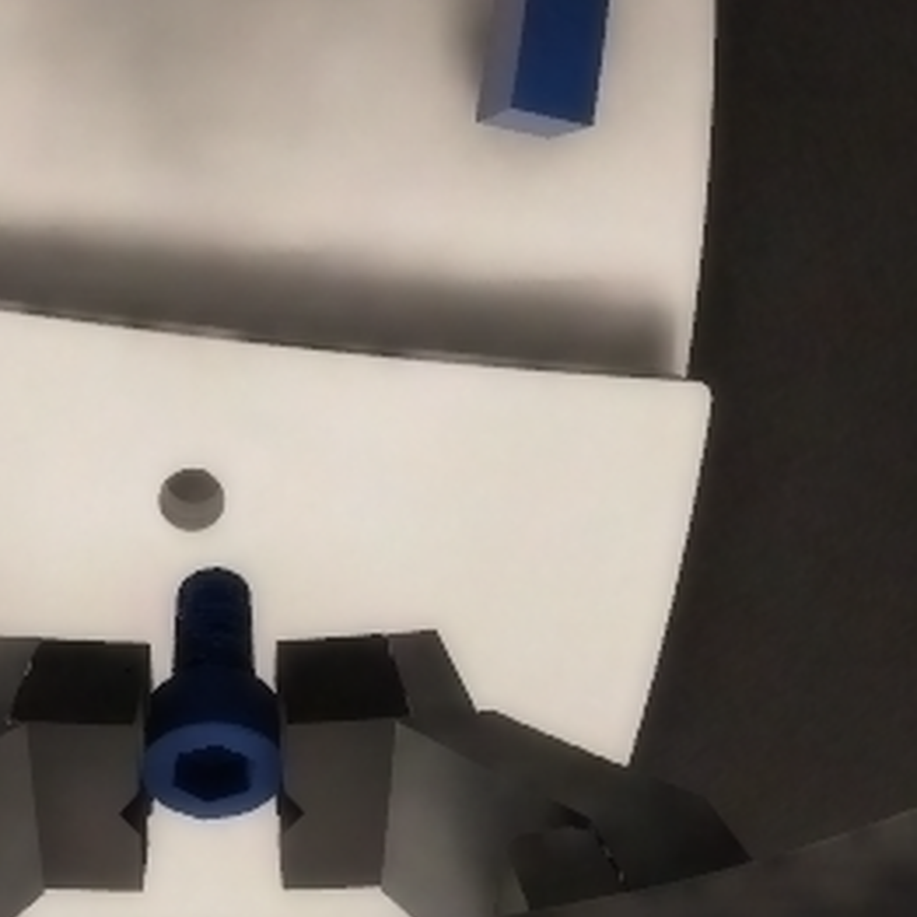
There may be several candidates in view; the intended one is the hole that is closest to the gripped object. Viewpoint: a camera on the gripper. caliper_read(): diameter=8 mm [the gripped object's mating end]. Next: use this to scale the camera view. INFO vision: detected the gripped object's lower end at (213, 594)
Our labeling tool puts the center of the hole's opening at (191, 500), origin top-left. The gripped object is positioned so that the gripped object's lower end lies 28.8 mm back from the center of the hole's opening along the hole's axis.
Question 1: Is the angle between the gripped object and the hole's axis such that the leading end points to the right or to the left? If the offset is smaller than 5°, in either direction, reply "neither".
neither
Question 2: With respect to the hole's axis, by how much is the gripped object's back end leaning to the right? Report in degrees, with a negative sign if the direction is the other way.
1
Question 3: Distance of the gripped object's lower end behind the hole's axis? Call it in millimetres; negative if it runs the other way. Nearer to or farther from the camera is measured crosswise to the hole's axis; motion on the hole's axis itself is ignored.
2.5
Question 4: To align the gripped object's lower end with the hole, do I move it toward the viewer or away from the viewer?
Toward
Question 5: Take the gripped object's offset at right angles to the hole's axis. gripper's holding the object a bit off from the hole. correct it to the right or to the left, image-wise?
to the left
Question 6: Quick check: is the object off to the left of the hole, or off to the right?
It's off to the right.
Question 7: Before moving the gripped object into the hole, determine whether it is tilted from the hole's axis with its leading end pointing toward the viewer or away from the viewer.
Toward
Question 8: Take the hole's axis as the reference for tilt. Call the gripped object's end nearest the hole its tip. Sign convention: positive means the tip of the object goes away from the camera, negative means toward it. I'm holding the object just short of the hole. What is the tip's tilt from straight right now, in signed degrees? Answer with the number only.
-13
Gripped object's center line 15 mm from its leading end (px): (213, 679)
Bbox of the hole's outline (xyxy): [159, 469, 224, 530]
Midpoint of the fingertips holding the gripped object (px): (213, 697)
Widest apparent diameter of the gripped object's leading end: 74 px
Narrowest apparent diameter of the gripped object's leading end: 59 px
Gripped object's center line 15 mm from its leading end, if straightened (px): (213, 651)
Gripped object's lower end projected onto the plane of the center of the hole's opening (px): (214, 518)
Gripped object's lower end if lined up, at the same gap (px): (185, 572)
